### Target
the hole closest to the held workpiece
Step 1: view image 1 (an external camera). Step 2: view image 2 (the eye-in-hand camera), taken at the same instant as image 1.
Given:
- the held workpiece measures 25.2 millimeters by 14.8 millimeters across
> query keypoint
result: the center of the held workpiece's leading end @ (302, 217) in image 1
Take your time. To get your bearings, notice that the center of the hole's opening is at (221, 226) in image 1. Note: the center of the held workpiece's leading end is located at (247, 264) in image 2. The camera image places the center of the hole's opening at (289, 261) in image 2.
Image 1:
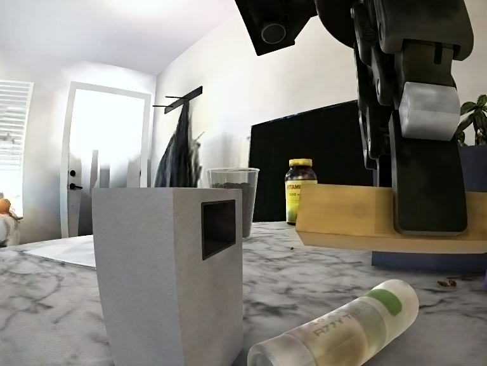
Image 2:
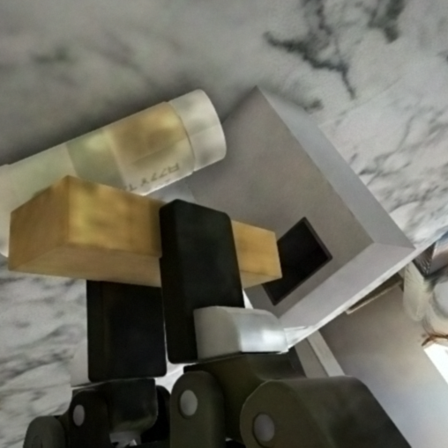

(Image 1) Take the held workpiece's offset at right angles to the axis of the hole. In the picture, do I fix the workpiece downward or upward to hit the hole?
Fix it downward in the picture.
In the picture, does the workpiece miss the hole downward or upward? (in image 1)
It misses upward in the picture.
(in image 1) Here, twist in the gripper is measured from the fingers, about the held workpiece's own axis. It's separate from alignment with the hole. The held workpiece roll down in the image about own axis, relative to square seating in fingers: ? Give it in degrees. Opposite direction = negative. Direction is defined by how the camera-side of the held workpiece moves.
-1
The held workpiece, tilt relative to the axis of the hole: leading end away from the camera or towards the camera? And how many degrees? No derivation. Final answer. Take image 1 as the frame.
Away, 2°
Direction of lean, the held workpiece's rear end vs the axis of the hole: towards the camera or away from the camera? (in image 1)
Towards
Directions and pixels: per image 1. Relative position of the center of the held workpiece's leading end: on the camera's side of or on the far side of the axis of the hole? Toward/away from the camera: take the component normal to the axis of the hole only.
Camera's side
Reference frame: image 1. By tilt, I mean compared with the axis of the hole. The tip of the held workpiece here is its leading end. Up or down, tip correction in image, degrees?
Down 4°
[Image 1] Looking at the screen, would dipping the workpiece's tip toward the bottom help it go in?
Yes
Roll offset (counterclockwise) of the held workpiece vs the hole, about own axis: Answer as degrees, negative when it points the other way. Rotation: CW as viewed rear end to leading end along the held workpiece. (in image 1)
-21
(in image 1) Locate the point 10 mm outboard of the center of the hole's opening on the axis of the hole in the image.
(246, 227)
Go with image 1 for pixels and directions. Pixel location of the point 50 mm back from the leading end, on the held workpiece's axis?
(445, 225)
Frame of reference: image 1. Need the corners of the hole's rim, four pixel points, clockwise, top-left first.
(203, 205), (234, 201), (234, 242), (204, 257)
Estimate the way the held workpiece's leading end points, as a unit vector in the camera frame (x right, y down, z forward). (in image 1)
[-0.93, -0.05, 0.37]
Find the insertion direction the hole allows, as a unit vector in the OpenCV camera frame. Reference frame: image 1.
[-0.95, 0.02, 0.33]
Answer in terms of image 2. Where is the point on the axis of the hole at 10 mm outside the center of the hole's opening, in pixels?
(273, 260)
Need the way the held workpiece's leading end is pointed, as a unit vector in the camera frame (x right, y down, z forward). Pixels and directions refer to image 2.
[0.70, 0.21, 0.68]
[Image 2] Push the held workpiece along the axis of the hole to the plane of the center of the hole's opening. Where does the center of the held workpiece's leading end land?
(299, 267)
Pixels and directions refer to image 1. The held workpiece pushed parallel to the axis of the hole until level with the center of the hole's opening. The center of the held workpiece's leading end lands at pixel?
(218, 215)
